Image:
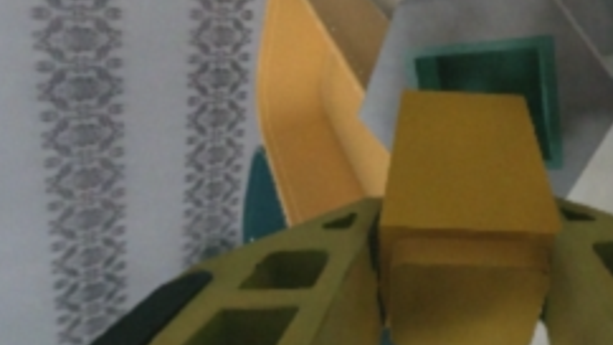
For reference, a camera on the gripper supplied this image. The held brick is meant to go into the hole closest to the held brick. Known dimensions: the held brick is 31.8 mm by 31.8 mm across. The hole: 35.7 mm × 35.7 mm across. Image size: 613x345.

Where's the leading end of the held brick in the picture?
(458, 138)
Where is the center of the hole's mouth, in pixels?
(483, 109)
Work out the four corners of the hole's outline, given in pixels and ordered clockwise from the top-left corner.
(413, 57), (542, 46), (552, 160), (433, 164)
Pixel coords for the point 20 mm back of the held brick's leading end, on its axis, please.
(461, 201)
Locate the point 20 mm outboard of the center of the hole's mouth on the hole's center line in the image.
(479, 152)
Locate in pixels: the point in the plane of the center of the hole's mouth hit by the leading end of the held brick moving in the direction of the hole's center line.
(461, 124)
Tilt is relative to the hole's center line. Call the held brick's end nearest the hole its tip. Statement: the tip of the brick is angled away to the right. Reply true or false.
false
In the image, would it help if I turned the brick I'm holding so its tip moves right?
Yes
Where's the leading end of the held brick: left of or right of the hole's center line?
left
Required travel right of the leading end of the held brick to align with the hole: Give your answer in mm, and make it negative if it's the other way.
6
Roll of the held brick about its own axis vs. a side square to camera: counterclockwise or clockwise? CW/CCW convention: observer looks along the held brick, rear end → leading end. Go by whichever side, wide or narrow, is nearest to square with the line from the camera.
clockwise
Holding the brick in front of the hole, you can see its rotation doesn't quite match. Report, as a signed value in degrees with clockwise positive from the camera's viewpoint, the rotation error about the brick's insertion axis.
+13 degrees
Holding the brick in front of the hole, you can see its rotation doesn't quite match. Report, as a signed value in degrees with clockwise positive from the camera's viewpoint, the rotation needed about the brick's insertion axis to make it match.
-13 degrees
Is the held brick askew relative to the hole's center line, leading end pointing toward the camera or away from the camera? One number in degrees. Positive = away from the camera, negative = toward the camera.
-8
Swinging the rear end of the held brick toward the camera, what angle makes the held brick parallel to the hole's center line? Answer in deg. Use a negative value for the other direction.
8
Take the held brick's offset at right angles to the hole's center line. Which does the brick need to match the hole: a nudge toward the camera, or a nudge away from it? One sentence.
It needs a nudge toward the camera.
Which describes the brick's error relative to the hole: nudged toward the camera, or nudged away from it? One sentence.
It's nudged away from the camera.
